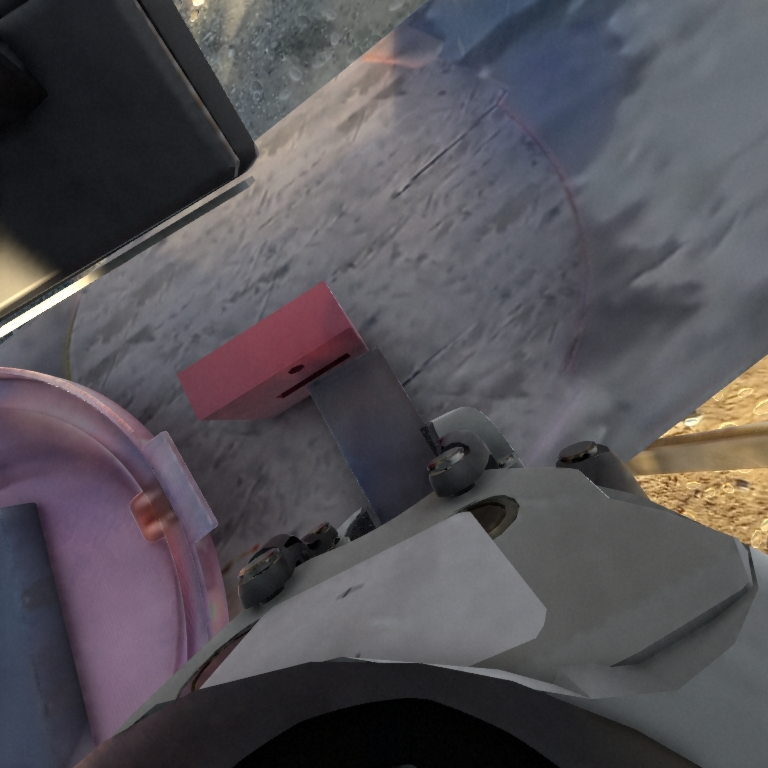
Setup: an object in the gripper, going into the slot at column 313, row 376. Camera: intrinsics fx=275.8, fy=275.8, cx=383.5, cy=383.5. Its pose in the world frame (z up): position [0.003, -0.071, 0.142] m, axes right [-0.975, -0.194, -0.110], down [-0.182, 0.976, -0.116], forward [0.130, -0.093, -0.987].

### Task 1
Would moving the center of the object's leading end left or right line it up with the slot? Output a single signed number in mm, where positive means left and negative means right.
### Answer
15
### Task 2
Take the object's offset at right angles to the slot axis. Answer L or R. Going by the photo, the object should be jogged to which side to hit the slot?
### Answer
L
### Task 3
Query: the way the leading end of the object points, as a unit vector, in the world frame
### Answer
[0.66, -0.75, 0.01]
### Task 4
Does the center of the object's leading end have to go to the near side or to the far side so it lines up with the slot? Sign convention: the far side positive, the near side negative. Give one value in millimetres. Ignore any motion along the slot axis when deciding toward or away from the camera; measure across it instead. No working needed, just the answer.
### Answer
3
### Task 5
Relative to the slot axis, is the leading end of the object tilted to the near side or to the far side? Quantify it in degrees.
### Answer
1 deg to the near side
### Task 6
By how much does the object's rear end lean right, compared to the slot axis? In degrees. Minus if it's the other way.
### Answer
-1
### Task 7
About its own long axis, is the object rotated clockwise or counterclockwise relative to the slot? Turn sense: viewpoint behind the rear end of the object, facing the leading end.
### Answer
Clockwise
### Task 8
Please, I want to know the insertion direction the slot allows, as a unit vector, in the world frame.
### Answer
[0.68, -0.74, 0.00]
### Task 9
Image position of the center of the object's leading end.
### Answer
(342, 365)
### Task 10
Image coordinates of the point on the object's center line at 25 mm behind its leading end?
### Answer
(365, 407)
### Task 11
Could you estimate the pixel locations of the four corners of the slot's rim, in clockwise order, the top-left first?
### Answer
(275, 397), (347, 352), (350, 356), (282, 398)
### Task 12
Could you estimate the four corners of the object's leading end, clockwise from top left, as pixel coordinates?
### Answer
(305, 384), (376, 343), (377, 347), (309, 386)
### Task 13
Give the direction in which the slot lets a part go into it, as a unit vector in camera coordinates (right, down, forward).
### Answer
[-0.51, -0.84, 0.16]
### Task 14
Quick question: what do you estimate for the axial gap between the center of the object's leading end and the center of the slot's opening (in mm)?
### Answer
3
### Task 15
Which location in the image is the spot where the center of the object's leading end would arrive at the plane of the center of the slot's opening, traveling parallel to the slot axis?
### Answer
(339, 360)
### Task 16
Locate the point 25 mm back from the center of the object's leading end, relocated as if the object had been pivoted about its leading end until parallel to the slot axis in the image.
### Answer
(366, 407)
